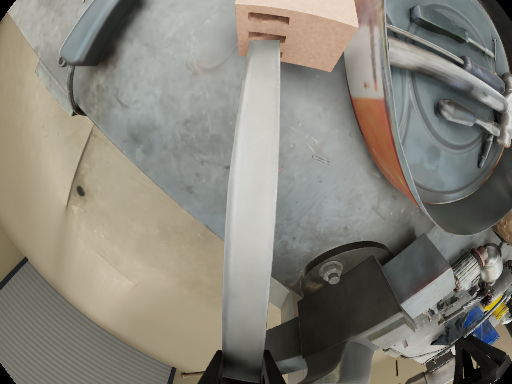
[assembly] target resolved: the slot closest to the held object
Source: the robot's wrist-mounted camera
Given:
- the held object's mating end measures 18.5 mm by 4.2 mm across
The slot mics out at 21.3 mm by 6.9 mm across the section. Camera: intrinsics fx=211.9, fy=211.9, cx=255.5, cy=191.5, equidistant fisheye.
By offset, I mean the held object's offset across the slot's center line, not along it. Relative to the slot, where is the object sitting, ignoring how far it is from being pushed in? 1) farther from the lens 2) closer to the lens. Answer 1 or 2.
2
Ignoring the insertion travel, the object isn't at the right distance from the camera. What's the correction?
Move it farther from the camera.
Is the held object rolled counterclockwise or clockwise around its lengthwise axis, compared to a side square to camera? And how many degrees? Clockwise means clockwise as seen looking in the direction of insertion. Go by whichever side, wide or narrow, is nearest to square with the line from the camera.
counterclockwise, 10°
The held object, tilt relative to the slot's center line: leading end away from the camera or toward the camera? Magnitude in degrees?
toward, 1°
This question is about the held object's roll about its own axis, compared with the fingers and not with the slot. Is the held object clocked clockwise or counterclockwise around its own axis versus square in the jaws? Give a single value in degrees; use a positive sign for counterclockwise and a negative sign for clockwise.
10
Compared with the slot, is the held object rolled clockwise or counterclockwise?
counterclockwise
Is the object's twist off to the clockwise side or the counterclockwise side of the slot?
counterclockwise
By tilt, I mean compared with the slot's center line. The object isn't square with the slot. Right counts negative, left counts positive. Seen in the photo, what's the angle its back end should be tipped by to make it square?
4°
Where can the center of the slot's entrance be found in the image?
(266, 37)
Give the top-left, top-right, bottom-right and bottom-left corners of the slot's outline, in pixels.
(248, 31), (286, 36), (284, 43), (248, 39)
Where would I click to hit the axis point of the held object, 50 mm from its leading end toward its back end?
(258, 123)
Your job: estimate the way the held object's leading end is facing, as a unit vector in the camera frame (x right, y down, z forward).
[0.08, -1.00, 0.01]
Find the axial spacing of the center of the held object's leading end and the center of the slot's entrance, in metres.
0.007 m
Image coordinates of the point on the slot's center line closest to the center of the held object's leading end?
(265, 45)
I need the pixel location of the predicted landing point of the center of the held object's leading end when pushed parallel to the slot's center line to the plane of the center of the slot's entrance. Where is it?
(266, 34)
